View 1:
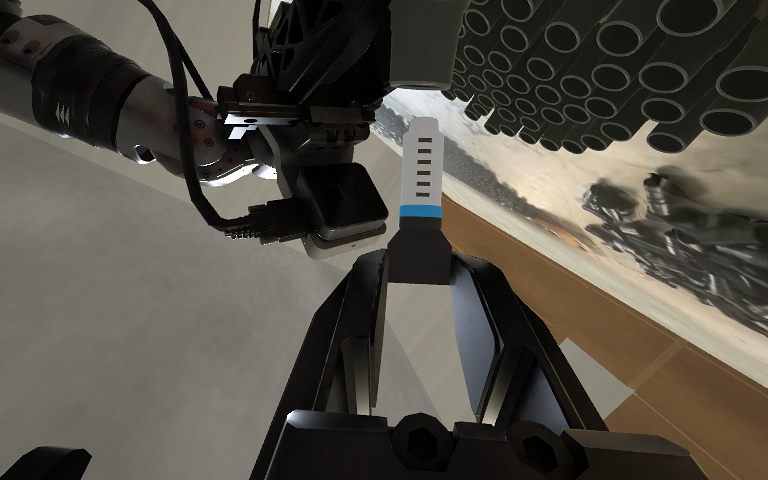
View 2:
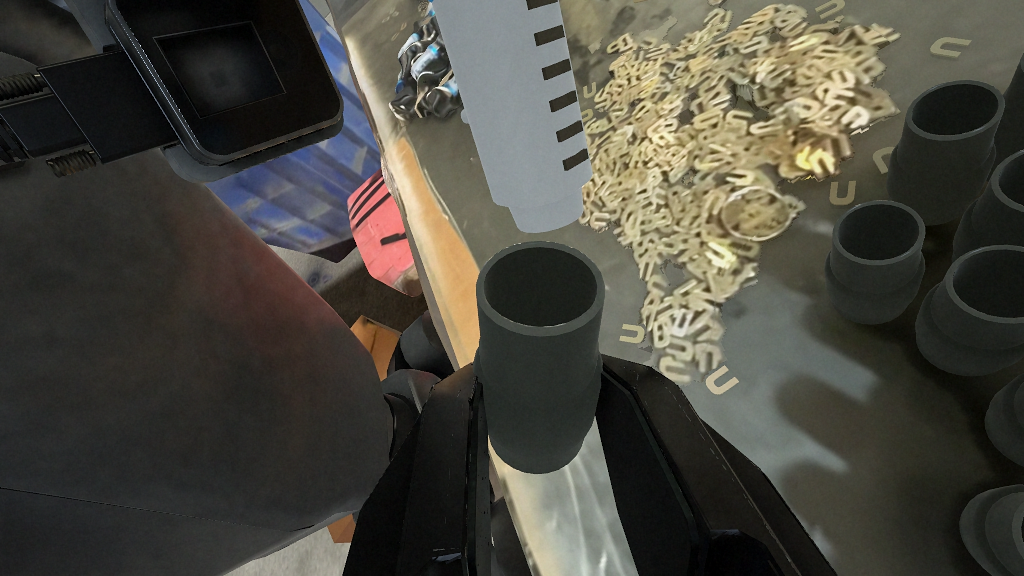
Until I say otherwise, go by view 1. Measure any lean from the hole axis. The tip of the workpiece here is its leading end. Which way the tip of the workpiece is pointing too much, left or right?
It points too much to the left.
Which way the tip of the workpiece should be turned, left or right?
It should be turned to the right.
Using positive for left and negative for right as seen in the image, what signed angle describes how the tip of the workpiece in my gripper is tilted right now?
3°
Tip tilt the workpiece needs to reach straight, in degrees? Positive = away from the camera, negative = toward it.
-21°
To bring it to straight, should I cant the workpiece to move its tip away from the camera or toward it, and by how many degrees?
Tip toward the camera, 21°
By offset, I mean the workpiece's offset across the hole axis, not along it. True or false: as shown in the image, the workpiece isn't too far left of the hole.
True
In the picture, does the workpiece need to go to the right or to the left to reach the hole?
It needs to go to the left.
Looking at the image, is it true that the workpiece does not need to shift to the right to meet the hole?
Yes
